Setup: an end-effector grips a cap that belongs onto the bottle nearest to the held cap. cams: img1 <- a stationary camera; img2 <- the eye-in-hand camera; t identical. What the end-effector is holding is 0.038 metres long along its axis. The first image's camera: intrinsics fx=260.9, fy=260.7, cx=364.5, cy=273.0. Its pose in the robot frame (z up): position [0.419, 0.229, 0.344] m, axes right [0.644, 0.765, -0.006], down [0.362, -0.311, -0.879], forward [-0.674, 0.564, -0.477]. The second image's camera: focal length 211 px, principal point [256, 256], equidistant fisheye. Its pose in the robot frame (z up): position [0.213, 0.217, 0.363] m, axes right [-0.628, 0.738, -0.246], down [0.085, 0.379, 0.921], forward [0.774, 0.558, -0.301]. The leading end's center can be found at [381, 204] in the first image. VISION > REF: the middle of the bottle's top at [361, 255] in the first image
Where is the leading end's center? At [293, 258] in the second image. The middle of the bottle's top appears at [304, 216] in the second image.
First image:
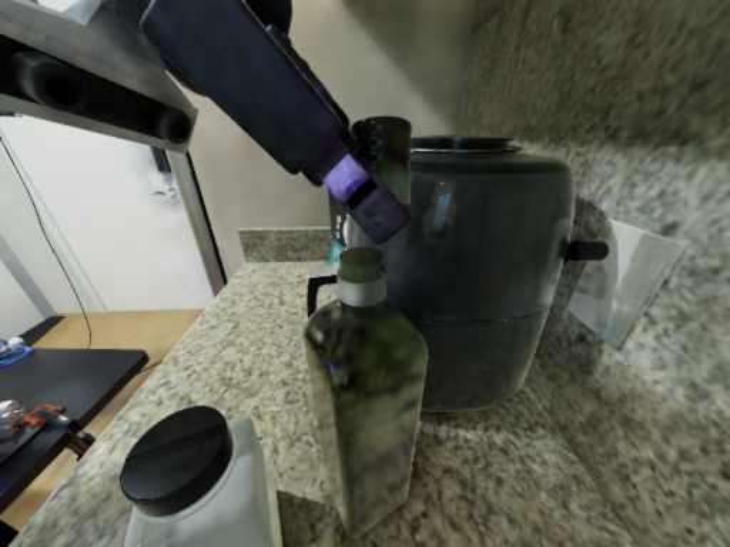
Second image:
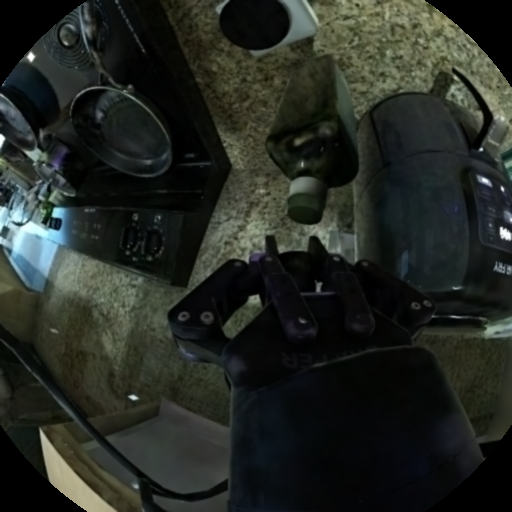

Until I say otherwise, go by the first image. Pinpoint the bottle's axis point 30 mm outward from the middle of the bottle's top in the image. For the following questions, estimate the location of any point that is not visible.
[360, 205]
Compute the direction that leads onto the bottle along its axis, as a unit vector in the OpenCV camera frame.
[0.01, 0.88, 0.48]
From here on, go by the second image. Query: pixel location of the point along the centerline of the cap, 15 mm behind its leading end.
[294, 277]
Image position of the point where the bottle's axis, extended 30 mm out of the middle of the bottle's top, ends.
[297, 252]
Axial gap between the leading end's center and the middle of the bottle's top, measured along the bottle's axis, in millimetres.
31.5 mm
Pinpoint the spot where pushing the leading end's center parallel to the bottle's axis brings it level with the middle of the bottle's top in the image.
[300, 222]
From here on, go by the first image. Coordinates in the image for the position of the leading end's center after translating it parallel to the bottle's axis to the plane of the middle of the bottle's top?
[380, 257]
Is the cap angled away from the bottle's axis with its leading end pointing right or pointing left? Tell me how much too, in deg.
right, 1.3 degrees
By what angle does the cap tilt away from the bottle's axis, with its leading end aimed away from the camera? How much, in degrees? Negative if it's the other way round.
-14.3
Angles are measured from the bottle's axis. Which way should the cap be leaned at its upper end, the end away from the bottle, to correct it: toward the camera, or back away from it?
Toward the camera
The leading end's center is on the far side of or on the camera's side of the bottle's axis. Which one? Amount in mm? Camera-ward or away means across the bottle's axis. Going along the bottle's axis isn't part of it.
camera's side, 2.5 mm
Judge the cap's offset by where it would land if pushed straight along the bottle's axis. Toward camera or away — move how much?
2.5 mm away from the camera.
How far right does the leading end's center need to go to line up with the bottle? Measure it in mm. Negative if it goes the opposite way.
-11.2
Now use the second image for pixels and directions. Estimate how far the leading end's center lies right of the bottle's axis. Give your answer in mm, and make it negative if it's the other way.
-2.1
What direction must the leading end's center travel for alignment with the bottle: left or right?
right
